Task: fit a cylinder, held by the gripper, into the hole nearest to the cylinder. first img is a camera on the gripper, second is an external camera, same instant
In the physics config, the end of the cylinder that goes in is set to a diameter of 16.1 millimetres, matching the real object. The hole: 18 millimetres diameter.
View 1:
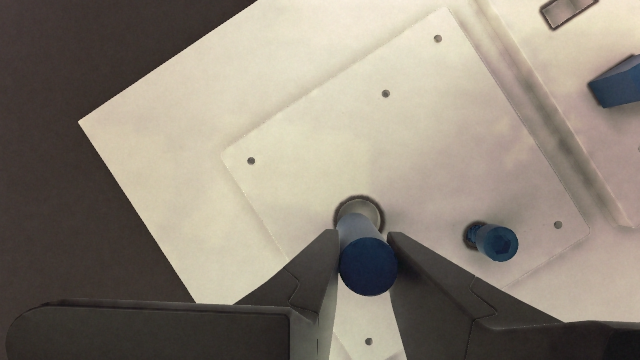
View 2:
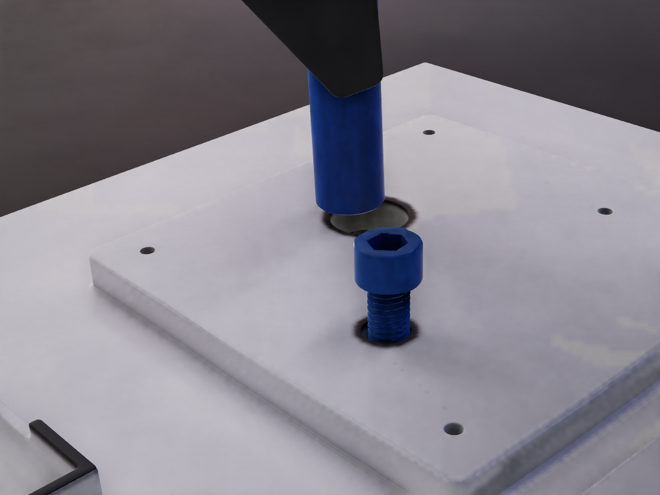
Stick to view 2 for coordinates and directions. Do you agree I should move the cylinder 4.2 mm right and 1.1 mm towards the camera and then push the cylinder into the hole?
Yes. It's already straight, so go ahead.
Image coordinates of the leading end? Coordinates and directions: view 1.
x=355, y=231
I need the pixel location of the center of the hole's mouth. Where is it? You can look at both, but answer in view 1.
x=358, y=221
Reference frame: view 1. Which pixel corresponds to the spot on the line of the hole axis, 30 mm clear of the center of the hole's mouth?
x=367, y=234
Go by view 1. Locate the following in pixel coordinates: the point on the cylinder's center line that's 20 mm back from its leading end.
x=359, y=242
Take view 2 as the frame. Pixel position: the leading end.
x=350, y=201
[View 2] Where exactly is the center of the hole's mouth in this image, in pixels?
x=369, y=215
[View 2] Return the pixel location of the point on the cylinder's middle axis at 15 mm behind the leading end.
x=347, y=140
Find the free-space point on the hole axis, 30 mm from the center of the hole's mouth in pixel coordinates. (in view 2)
x=365, y=92
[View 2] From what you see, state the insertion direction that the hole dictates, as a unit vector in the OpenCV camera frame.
[0.05, 0.88, 0.47]
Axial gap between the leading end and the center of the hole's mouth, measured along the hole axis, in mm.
3.3 mm
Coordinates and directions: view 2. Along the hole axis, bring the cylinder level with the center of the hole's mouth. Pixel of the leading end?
x=350, y=214
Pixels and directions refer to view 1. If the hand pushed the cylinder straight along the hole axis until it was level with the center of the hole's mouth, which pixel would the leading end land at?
x=354, y=230
